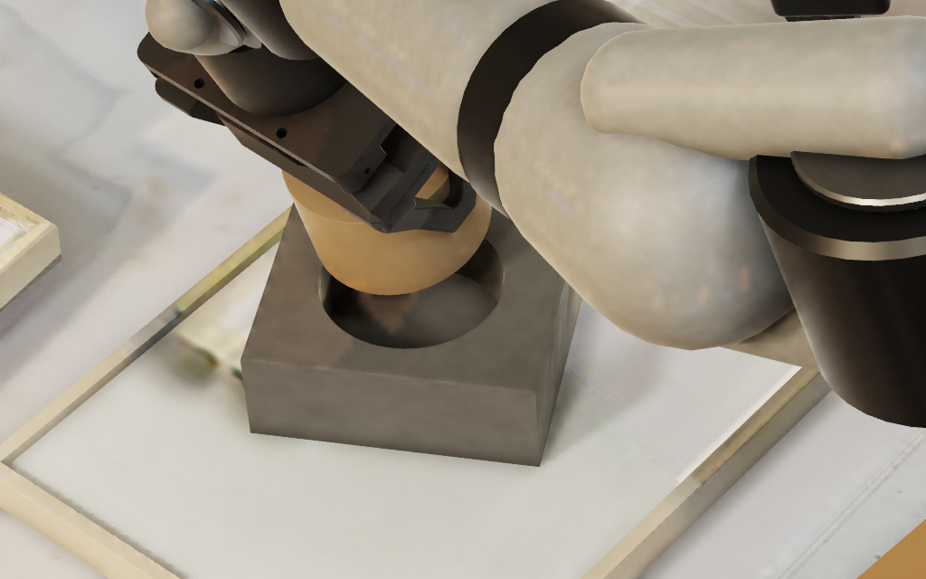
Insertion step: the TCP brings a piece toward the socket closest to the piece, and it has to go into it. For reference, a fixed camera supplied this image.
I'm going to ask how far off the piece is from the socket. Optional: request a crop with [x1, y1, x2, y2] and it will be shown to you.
[200, 90, 600, 490]
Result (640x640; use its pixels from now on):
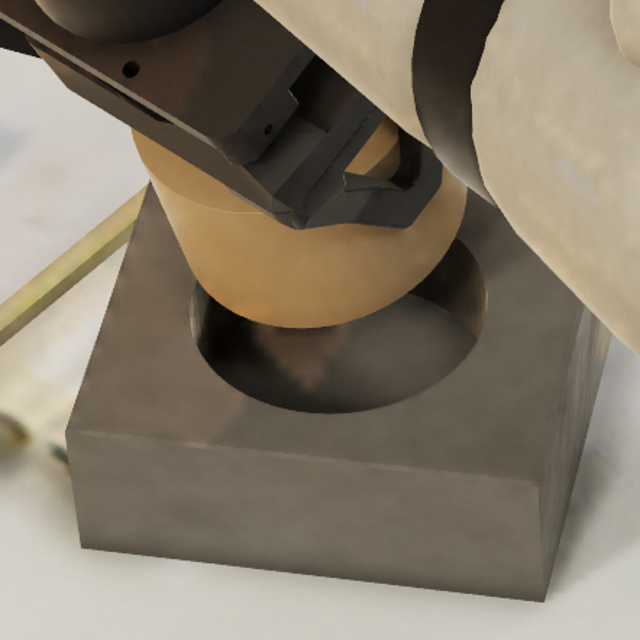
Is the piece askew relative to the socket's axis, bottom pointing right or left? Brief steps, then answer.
Bottom at [324, 208]
10 mm back along its center line: [314, 183]
If it were straight, that would be at [321, 177]
The difference has a component of 7.8 px left
At about 4.32 px/mm, that's 7.8 / 4.32 = 1.8 mm
Its top leans asin(1.8 / 10) = 10° that way, so its bottom points right
So: Right
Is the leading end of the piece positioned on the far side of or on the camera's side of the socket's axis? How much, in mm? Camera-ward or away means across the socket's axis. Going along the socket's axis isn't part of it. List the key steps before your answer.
Bottom at [324, 208], socket at [338, 305]
Gap along the axis ≈ 13.2 mm
Pushed straight in, it lands at [328, 248]
Its miss has a component of 58.3 px away from the camera
Scale that way ≈ 3.03 px/mm
Offset = 58.3 / 3.03 = 19.2 mm
So: 19.2 mm to the far side
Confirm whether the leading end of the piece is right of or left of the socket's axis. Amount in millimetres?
1.2 mm left
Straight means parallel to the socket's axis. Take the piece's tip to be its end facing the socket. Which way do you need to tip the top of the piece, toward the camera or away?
away
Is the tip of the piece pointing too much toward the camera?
No
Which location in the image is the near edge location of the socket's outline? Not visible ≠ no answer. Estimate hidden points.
[348, 413]
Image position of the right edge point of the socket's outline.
[487, 292]
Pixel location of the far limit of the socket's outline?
[329, 201]
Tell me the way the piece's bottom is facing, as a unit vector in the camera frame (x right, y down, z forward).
[0.22, 0.55, 0.81]
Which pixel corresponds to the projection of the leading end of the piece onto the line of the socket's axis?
[335, 265]
